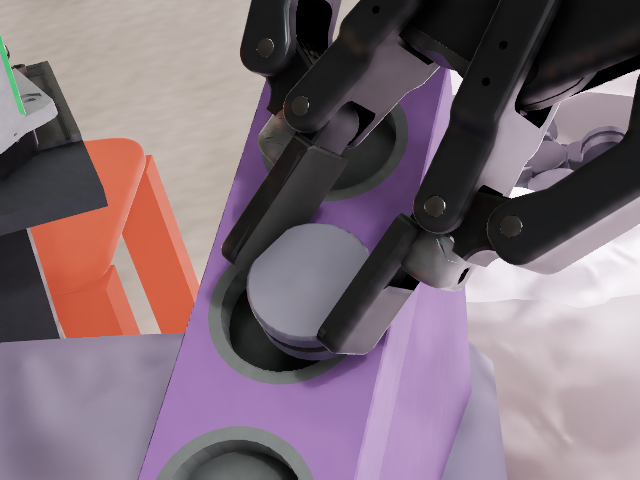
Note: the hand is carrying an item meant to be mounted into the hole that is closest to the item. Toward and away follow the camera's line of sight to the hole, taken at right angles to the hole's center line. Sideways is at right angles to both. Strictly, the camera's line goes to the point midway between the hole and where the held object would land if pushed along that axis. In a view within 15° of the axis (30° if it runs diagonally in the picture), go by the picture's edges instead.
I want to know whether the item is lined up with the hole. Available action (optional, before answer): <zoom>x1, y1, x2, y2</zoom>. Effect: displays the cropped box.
<zoom>150, 120, 480, 450</zoom>
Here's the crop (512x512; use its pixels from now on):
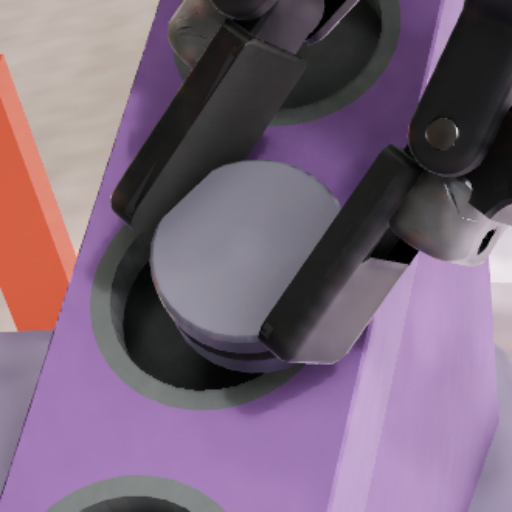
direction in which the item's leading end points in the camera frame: [0.16, 0.47, 0.87]
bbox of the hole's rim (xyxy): [110, 198, 316, 390]
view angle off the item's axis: 27°
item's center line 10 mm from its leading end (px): (254, 261)
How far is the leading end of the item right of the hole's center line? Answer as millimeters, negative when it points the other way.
8.7
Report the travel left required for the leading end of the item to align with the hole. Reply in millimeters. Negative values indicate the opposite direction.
8.7
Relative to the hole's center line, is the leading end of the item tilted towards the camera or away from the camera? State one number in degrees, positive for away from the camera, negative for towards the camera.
1
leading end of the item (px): (263, 285)
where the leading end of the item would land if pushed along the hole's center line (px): (265, 290)
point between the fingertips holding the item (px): (220, 287)
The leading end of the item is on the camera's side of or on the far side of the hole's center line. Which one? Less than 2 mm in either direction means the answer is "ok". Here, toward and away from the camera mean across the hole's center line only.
camera's side
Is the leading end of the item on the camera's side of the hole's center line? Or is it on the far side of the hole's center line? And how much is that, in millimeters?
4.2 mm to the camera's side
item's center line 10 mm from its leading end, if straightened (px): (253, 260)
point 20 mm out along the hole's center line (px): (188, 240)
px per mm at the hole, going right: 5.6
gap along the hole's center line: 2.0 mm
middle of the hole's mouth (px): (212, 291)
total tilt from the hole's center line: 1°
